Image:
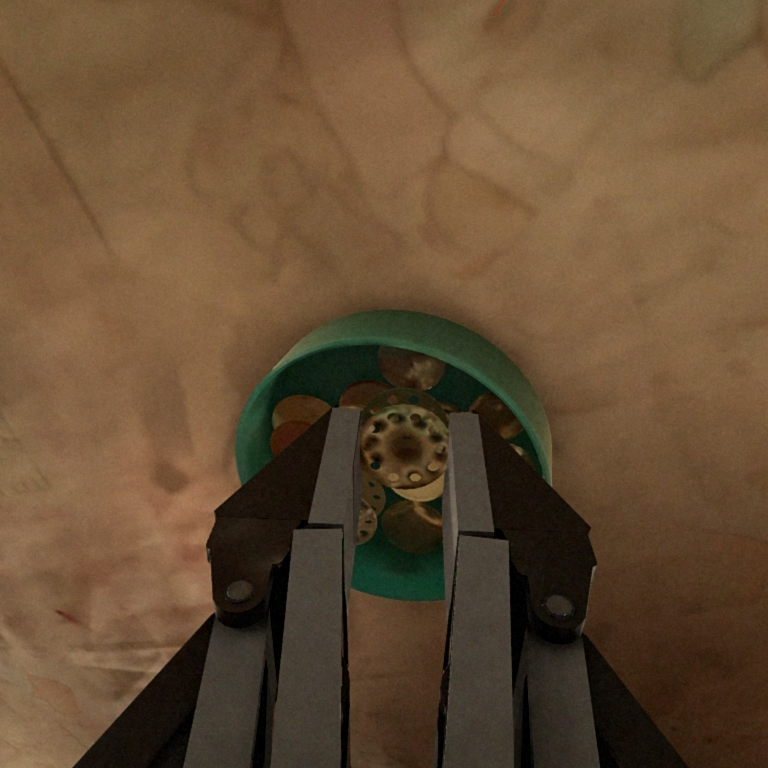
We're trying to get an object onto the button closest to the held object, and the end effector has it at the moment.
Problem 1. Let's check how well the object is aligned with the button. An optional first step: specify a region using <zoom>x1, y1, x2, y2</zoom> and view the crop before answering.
<zoom>340, 290, 580, 530</zoom>
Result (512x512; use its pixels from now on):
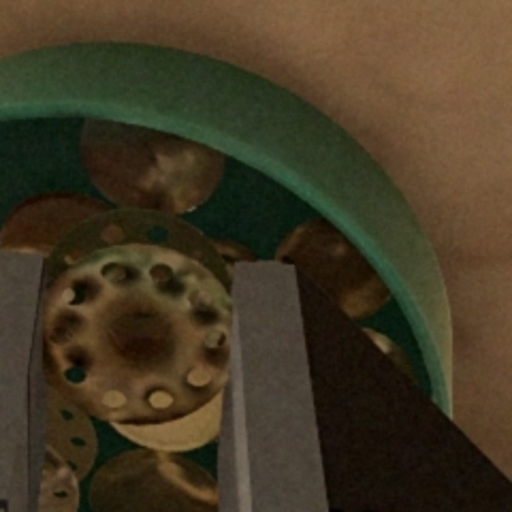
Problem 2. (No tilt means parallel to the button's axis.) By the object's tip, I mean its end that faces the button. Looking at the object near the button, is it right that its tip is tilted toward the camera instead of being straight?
No
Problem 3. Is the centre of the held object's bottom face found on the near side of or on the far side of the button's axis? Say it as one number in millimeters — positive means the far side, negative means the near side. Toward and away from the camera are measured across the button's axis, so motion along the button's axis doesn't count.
+2.6
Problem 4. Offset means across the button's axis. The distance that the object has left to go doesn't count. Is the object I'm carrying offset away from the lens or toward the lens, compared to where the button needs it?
It's offset away from the lens.
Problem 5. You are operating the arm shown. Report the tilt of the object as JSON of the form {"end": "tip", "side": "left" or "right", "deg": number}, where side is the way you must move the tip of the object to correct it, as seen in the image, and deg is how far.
{"end": "tip", "side": "right", "deg": 8}
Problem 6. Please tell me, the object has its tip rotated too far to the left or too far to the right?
Too far to the left.
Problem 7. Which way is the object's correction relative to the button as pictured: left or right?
Left
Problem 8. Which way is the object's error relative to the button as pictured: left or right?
Right
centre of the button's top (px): (149, 157)
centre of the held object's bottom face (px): (135, 294)
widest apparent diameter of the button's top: 148 px
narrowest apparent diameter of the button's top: 126 px
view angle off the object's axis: 25°
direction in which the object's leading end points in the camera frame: [0.04, -0.37, 0.93]
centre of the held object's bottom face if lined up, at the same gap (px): (105, 260)
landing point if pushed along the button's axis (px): (175, 187)
